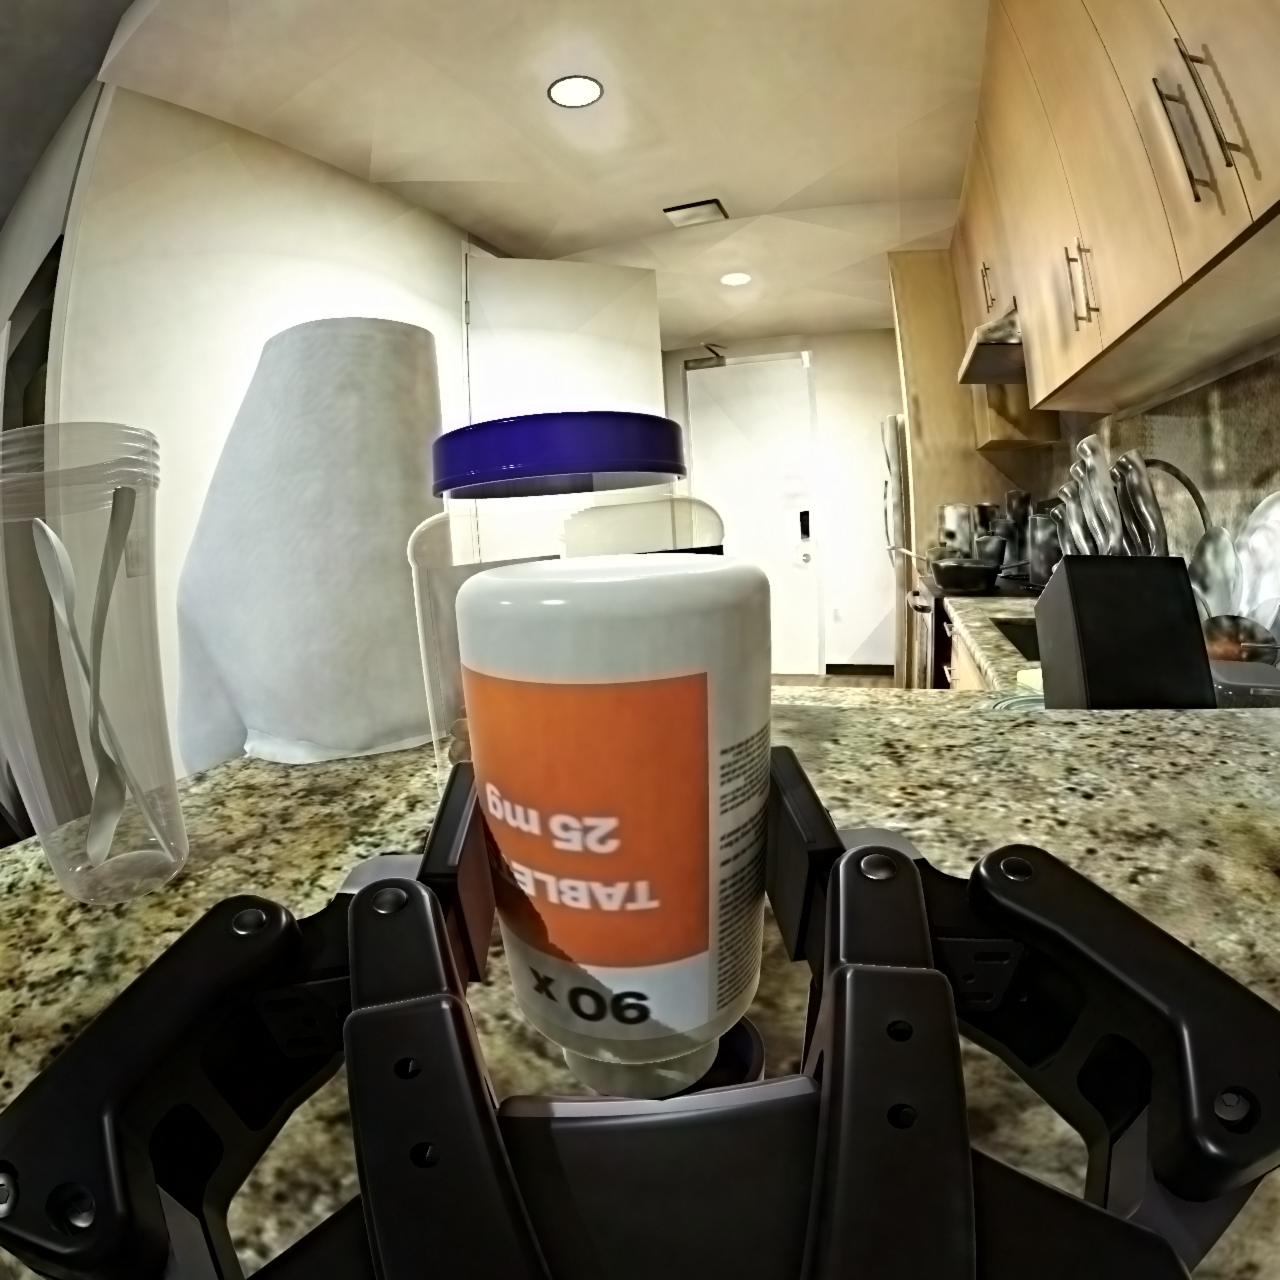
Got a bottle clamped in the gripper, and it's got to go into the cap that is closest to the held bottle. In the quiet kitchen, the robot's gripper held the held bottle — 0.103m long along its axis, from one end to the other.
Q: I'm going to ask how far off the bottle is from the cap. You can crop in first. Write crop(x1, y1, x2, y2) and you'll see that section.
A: crop(260, 520, 990, 1250)
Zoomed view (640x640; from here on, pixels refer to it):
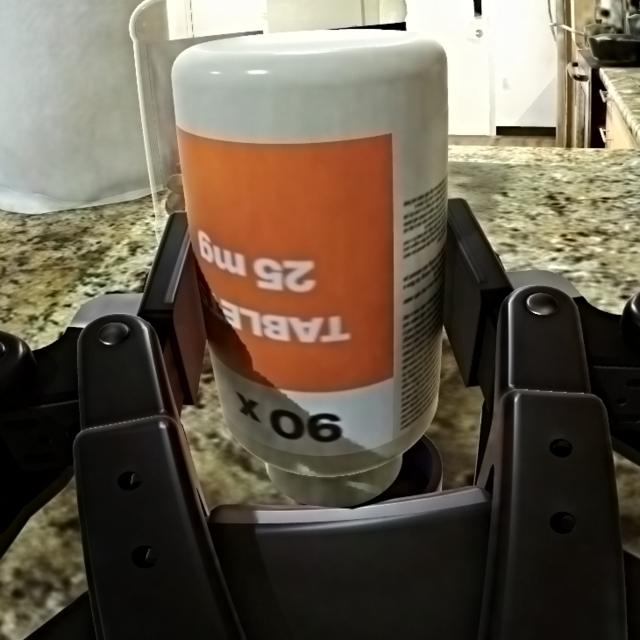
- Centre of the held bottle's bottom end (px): (333, 456)
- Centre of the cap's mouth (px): (364, 465)
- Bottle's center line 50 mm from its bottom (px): (322, 297)
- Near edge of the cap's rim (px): (370, 516)
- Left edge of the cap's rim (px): (296, 469)
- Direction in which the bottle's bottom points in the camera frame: [0.05, 0.98, 0.20]
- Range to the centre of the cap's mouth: 15.3 cm
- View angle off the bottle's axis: 42°
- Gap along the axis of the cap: 4.2 mm
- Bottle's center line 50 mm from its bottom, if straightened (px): (319, 293)
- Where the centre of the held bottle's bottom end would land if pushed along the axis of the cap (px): (334, 467)
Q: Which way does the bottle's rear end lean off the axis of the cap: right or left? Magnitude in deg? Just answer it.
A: Right, 1°
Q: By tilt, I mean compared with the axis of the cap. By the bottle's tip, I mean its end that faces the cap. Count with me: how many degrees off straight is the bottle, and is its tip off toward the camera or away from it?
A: 2 degrees, away from the camera.
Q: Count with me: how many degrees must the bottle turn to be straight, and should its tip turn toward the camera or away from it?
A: 2 degrees, toward the camera.
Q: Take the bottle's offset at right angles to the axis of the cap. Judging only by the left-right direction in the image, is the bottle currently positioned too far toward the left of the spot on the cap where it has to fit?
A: Yes
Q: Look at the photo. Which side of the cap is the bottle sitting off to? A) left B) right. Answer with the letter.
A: A
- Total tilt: 2°
